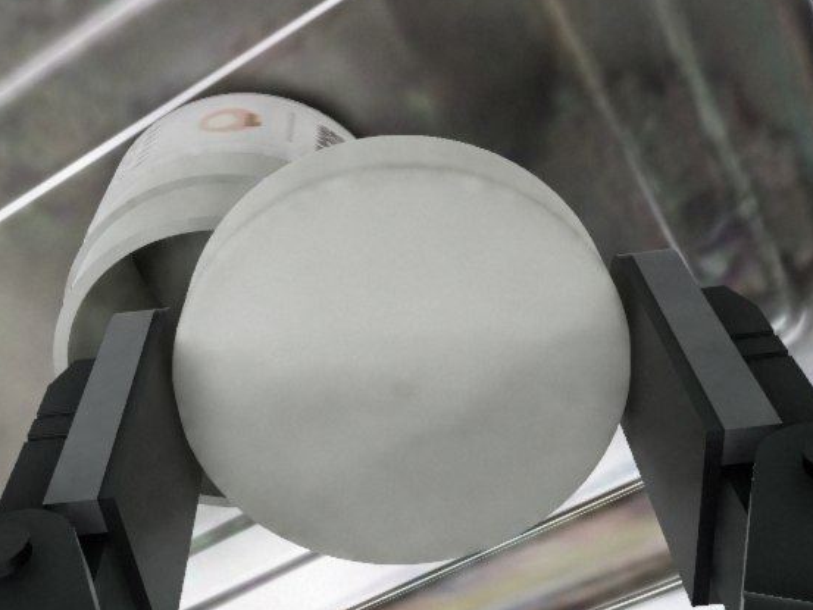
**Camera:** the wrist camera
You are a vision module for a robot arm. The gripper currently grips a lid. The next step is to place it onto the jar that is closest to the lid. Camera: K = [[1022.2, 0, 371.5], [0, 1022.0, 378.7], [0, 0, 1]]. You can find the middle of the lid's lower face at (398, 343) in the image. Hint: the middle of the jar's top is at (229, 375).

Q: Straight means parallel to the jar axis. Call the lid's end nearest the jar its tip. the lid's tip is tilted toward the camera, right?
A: no

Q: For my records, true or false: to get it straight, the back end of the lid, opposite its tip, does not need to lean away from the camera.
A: False

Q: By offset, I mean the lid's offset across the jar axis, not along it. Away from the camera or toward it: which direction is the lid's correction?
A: Away from the camera.

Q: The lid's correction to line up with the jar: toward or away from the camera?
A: Away

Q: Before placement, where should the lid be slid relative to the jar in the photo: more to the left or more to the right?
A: It should be slid more to the left.

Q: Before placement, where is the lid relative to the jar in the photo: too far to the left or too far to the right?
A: It's too far to the right.

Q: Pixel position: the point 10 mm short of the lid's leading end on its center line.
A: (402, 383)

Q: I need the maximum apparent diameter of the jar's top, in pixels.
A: 351

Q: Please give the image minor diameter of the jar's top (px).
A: 288

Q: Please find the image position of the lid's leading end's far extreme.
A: (382, 513)

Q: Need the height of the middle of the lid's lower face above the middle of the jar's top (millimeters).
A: 5

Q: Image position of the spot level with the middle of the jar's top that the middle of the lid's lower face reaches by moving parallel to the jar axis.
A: (396, 324)
